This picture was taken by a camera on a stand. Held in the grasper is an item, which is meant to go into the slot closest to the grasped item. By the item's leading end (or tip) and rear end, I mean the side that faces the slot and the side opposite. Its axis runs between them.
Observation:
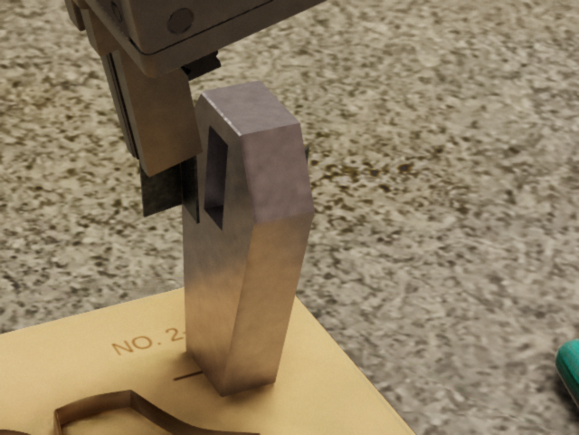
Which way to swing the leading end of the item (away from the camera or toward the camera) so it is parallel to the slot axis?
away
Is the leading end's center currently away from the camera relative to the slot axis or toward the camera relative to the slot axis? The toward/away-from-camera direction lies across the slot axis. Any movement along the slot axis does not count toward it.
toward
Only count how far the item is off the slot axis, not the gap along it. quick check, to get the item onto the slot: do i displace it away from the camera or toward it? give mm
away from the camera, 1.5 mm
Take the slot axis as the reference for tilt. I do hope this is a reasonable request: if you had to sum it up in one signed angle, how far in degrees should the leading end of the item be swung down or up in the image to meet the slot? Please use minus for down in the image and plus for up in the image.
-6.4°
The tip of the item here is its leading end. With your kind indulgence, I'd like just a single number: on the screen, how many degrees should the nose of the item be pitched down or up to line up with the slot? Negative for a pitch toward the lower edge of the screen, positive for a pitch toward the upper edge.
-6.4°
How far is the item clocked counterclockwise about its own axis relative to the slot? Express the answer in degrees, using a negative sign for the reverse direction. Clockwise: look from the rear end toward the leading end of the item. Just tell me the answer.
-5.8
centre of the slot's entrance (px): [215, 177]
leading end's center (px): [190, 176]
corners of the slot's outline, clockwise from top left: [209, 124], [228, 145], [222, 231], [203, 208]
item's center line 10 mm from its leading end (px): [154, 188]
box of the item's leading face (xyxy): [180, 129, 199, 222]
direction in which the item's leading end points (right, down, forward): [0.89, -0.32, 0.34]
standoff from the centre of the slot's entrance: 7.5 mm
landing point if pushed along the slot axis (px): [216, 171]
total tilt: 8.1 degrees
